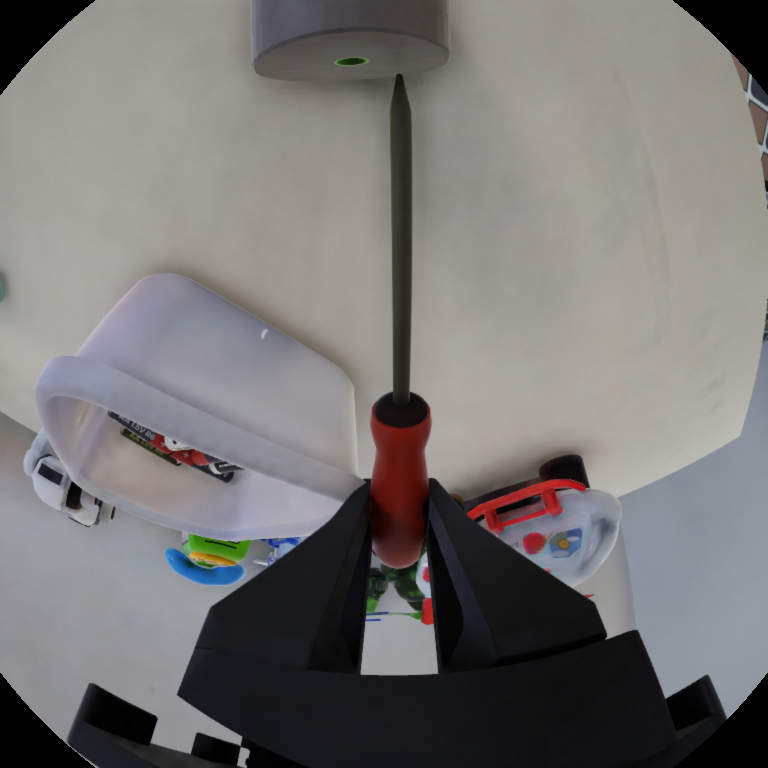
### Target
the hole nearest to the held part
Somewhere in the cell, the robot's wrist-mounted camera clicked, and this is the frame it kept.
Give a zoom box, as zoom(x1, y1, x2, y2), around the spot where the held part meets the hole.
zoom(300, 40, 500, 240)
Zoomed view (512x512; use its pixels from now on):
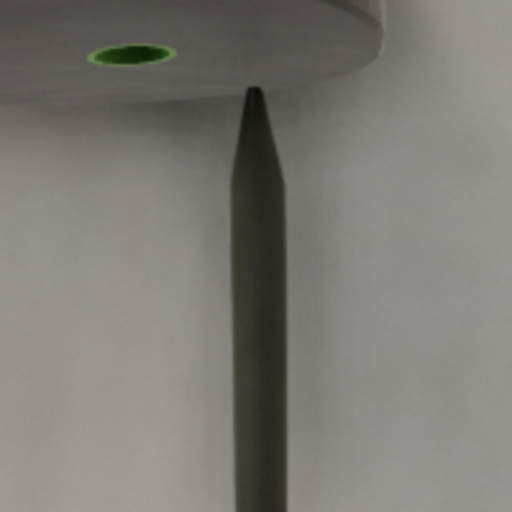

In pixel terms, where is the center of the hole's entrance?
[131, 55]

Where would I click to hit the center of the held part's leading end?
[254, 88]

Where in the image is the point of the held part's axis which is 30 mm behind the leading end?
[260, 478]

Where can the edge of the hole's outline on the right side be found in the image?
[169, 53]

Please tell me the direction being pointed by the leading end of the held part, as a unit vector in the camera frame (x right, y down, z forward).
[-0.02, -0.83, -0.56]

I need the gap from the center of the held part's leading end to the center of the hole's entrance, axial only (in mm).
2.6 mm

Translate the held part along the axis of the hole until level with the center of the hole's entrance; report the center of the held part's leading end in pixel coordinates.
[253, 56]

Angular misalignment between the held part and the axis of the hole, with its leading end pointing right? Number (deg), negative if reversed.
0

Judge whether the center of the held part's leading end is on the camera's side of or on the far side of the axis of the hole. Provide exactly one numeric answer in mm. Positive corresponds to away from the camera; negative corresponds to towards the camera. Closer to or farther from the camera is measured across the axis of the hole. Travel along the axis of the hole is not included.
1.4

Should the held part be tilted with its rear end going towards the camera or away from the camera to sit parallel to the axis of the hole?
away

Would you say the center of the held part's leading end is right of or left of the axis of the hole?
right
